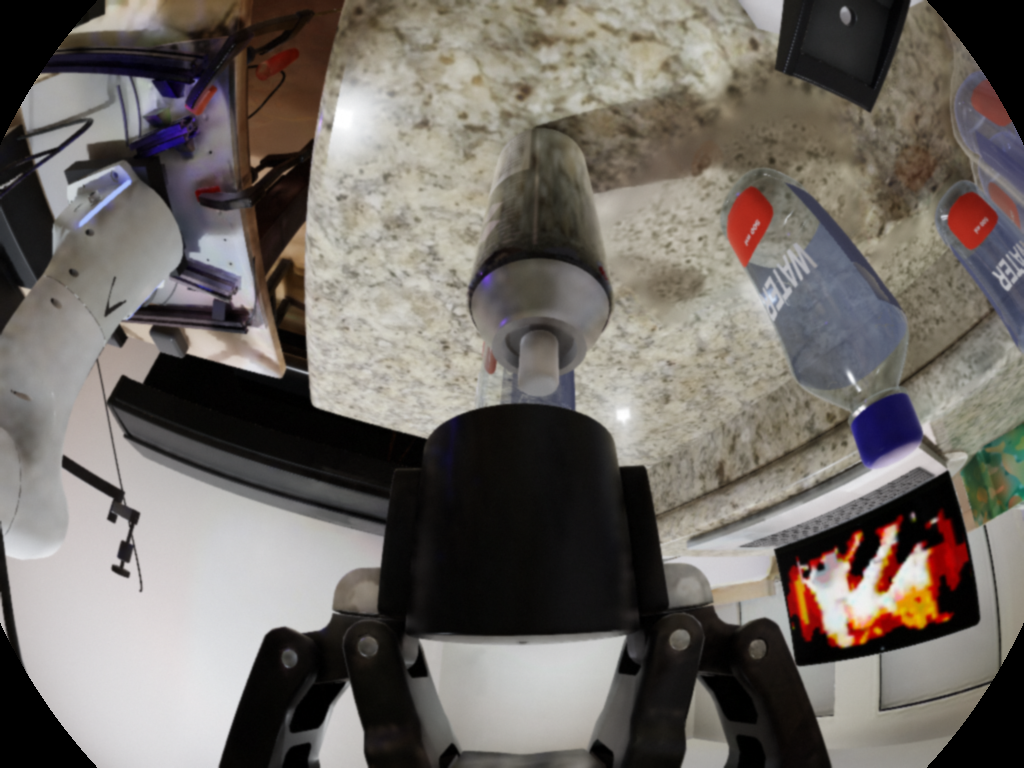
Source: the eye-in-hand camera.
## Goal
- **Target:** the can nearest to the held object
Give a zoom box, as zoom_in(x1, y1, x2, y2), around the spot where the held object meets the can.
zoom_in(360, 330, 690, 660)
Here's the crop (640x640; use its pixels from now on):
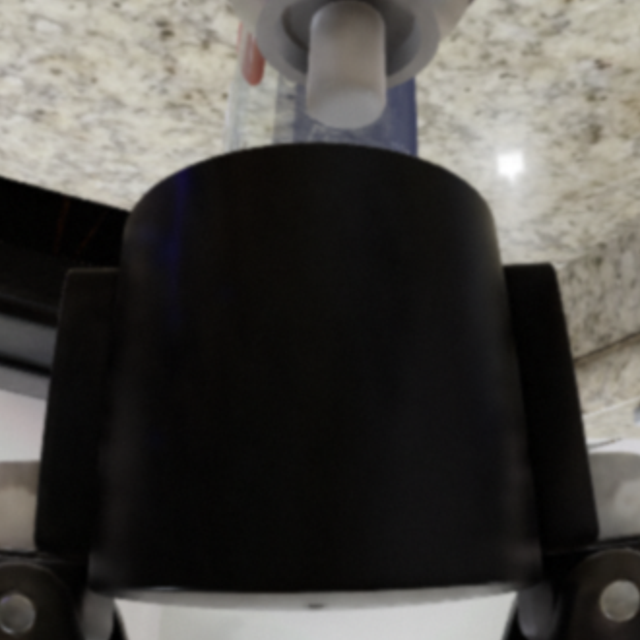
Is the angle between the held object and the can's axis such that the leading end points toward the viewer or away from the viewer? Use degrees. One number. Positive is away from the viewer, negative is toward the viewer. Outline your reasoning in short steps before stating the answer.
If it were straight, the held object would be seen about 66° from end-on
It's seen about 61° from end-on
Its rear end leans 66 - 61 = 5° toward the viewer, so its leading end points away from the viewer
Final answer: +5
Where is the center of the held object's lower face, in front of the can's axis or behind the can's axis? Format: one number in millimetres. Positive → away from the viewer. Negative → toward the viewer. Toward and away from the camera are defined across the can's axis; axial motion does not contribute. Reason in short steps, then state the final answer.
Leading end at [310, 253], can at [345, 110]
Gap along the axis ≈ 22.2 mm
Pushed straight on, it lands at [317, 120]
Its miss has a component of 11.0 px away from the viewer
Scale that way ≈ 3.71 px/mm
Offset = 11.0 / 3.71 = 3.0 mm
Final answer: +3.0
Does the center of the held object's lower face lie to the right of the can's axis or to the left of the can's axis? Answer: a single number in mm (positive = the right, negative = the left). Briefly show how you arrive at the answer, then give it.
Leading end at [310, 253], can at [345, 110]
Gap along the axis ≈ 22.2 mm
Pushed straight on, it lands at [317, 120]
Its miss has a component of 27.5 px to the left
Scale that way ≈ 6.57 px/mm
Offset = 27.5 / 6.57 = 4.2 mm
Final answer: -4.2
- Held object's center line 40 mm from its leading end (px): [315, 544]
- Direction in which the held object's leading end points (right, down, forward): [-0.01, -0.76, 0.65]
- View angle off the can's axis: 55°
